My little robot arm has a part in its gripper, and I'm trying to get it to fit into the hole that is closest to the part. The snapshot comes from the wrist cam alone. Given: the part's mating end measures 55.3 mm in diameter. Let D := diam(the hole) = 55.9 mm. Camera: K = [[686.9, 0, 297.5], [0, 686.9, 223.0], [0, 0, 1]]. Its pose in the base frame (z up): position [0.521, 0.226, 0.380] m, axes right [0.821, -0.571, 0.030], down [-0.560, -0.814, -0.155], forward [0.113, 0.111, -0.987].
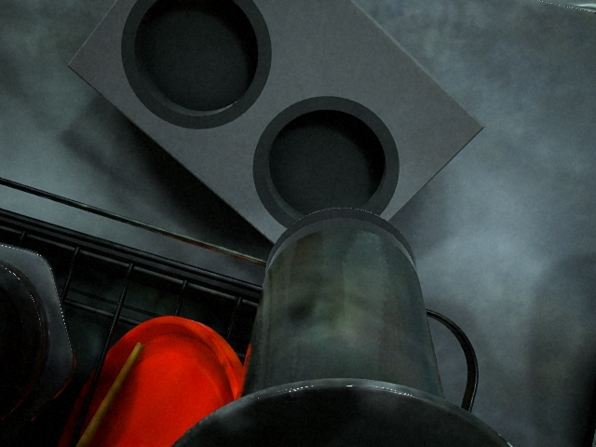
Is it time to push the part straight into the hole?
No. Tilt the part's rear end 4° to the near side, pivoting on its leading end. Move the part 9.7 mm left and 20.4 mm to the near side. Then guide it straight in.
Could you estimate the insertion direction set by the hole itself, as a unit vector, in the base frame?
[0.34, 0.32, -0.88]
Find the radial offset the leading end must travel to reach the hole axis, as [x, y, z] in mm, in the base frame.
[3.7, 20.4, 8.8]
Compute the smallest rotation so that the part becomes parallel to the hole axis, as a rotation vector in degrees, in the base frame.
[-4, 2, -1]
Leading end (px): [340, 277]
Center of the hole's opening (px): [325, 169]
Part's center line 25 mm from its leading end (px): [340, 311]
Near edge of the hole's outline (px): [330, 109]
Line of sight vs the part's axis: 27°
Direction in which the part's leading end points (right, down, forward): [0.06, -0.38, 0.92]
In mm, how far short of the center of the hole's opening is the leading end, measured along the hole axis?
Can't tell exactly when looking along the axis: probably 68 to 101 mm. A side view would help.
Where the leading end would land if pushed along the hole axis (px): [342, 213]
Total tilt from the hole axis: 4°
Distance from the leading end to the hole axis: 22.5 mm
